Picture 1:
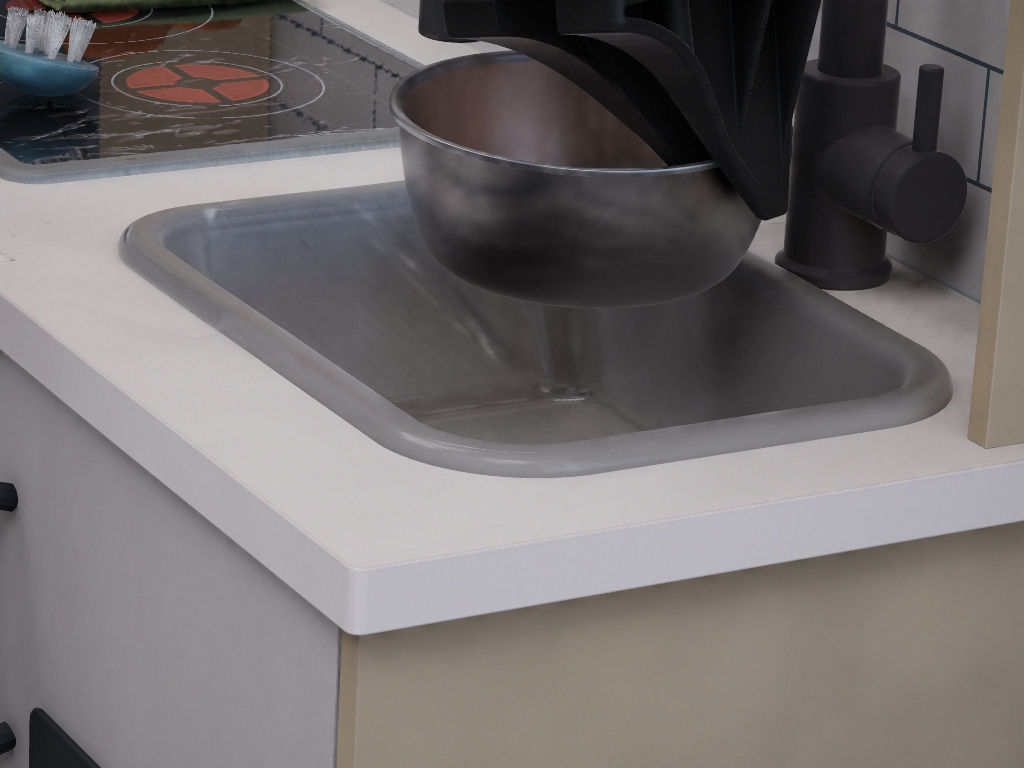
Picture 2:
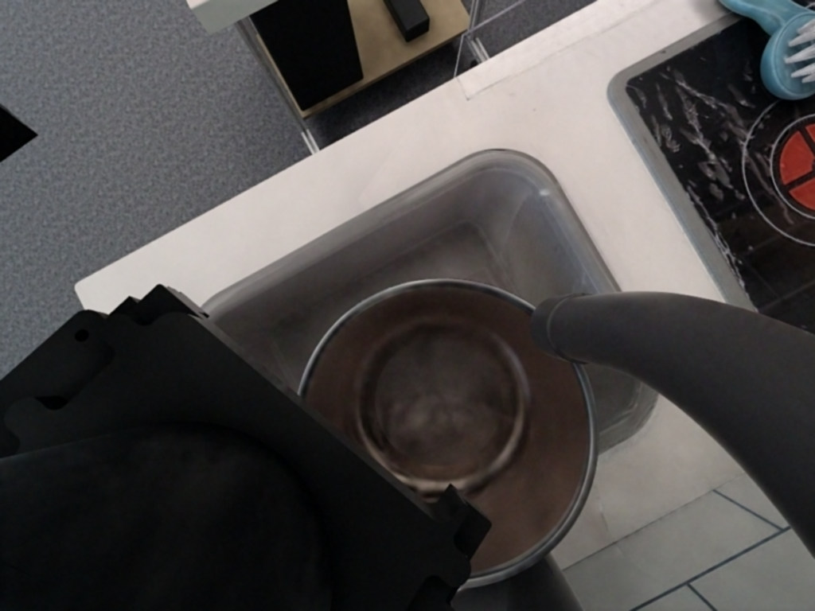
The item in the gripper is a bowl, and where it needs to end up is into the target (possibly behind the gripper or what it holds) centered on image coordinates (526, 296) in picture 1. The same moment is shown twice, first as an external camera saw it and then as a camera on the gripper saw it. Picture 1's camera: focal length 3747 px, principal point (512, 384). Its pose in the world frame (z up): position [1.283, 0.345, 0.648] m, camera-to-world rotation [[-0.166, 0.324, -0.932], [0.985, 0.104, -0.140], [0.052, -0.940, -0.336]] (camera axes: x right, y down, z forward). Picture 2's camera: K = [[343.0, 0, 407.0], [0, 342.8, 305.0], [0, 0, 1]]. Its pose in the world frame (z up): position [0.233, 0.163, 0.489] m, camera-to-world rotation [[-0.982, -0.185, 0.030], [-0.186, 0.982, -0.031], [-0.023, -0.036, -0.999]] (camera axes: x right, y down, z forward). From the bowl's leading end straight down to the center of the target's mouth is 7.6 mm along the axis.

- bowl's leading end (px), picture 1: (583, 262)
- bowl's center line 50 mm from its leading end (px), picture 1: (590, 104)
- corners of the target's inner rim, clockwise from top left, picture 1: (123, 219), (574, 169), (967, 381), (465, 456)
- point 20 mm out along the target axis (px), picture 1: (530, 232)
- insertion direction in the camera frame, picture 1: [-0.05, 0.94, 0.34]
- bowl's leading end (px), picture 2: (437, 401)
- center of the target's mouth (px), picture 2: (415, 367)
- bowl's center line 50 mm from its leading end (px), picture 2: (442, 430)
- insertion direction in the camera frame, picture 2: [0.02, 0.04, 1.00]
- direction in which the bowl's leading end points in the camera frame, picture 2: [0.05, 0.05, 1.00]
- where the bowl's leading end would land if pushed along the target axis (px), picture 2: (436, 398)
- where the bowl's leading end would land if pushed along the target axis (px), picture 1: (581, 286)

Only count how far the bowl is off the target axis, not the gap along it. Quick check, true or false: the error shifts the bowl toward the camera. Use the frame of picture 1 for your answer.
False

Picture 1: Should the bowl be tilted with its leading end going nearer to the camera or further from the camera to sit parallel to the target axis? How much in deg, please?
nearer, 1.6°

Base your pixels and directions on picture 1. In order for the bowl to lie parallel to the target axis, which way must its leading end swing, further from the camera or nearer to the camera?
nearer

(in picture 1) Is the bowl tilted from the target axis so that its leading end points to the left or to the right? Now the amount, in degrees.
right, 0.7°

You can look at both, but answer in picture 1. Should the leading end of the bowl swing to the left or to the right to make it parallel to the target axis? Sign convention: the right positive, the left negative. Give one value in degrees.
-0.7
